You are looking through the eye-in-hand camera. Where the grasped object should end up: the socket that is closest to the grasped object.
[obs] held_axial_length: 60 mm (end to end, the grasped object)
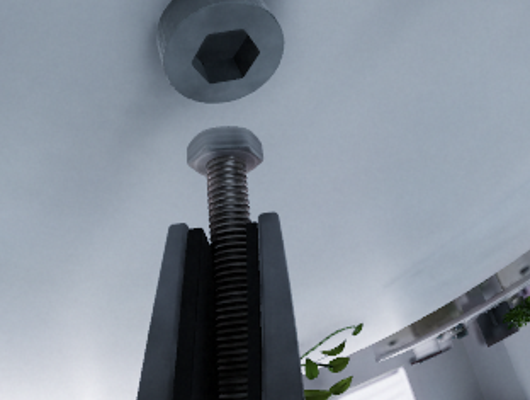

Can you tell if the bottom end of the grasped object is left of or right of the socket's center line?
Left

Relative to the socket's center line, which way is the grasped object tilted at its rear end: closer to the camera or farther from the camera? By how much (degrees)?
9 deg farther

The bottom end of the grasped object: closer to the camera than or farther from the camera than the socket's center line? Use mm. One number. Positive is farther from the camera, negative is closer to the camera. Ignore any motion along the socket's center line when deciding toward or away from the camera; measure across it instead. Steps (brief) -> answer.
Leading end at (224, 143), socket at (226, 57)
Gap along the axis ≈ 22.4 mm
Pushed straight in, it lands at (204, 85)
Its miss has a component of 18.2 px farther from the camera
Scale that way ≈ 2.74 px/mm
Offset = 18.2 / 2.74 = 6.6 mm
Answer: 6.6

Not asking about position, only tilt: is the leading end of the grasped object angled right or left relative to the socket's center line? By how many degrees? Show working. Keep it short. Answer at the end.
Leading end at (224, 143)
50 mm back along its center line: (238, 356)
If it were straight, that would be at (291, 343)
The difference has a component of 59.4 px left
At about 5.06 px/mm, that's 59.4 / 5.06 = 11.7 mm
Its rear end leans asin(11.7 / 50) = 14° that way, so its leading end points right
Answer: 14 deg right
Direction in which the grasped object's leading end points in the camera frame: [-0.05, -0.92, 0.39]
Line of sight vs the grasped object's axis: 61 deg
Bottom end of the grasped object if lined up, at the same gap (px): (251, 112)
